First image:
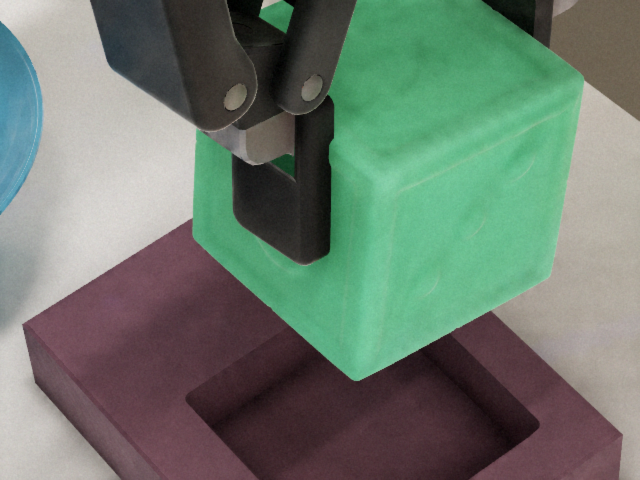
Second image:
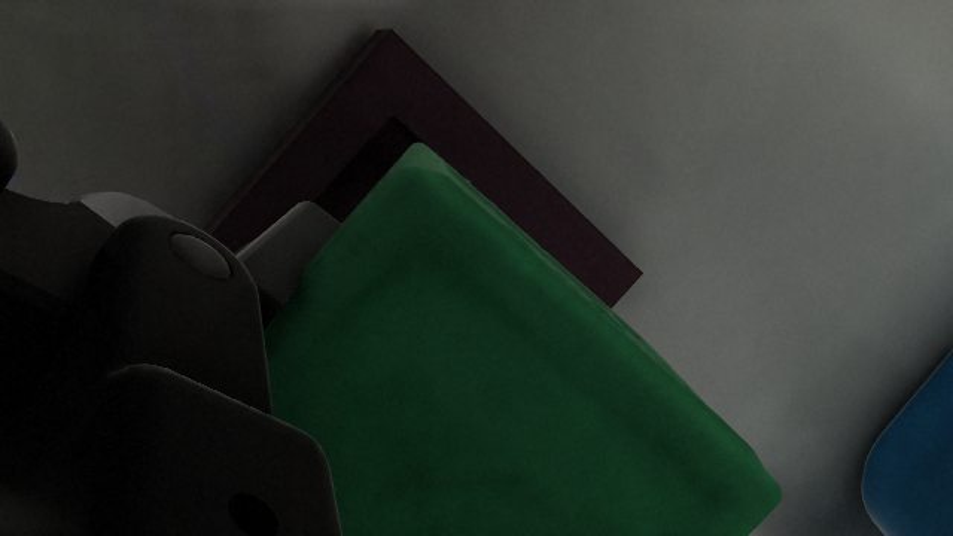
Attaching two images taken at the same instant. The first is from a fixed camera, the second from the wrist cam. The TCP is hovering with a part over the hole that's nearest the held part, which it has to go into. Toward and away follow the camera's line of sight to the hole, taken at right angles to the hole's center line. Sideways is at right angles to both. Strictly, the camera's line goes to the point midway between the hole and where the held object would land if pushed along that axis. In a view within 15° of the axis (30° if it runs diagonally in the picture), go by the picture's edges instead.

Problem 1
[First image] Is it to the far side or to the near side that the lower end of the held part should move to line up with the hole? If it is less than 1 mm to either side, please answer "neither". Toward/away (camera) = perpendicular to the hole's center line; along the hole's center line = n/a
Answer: near side
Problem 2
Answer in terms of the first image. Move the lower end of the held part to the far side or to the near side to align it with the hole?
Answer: near side
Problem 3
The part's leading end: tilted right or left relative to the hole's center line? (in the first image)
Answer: left
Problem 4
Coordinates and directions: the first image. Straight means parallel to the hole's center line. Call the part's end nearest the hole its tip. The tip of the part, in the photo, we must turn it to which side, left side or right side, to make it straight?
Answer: right
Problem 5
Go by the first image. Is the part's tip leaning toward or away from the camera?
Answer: It's leaning toward the camera.
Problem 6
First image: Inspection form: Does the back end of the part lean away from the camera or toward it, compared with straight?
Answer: The back end leans 10° away from the camera.
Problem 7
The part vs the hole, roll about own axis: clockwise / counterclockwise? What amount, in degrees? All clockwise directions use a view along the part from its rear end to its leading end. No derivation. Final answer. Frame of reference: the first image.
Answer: 1° counterclockwise
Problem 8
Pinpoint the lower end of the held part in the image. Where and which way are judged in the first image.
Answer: [370, 259]
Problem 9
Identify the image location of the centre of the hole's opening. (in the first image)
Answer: [361, 410]
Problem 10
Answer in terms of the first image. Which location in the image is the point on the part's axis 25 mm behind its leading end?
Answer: [378, 166]
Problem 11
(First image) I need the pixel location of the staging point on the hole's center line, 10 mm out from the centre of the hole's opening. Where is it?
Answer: [360, 385]
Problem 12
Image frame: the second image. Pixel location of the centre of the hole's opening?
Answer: [402, 289]
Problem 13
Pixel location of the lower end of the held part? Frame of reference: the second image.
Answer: [432, 363]
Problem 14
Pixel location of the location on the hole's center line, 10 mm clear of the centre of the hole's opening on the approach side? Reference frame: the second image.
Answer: [409, 302]
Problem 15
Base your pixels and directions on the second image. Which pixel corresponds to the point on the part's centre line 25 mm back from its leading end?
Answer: [432, 423]
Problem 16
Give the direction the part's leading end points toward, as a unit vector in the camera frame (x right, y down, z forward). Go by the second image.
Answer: [-0.06, -0.21, 0.98]
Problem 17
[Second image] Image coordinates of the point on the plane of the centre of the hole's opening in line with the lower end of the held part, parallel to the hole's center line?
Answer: [389, 278]
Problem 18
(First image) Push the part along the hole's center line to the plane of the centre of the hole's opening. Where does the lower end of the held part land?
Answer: [376, 400]
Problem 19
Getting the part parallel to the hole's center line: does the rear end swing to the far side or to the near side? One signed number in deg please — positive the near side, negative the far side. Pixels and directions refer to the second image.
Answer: -8
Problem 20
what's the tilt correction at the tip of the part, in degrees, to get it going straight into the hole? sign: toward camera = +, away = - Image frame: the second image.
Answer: +8°
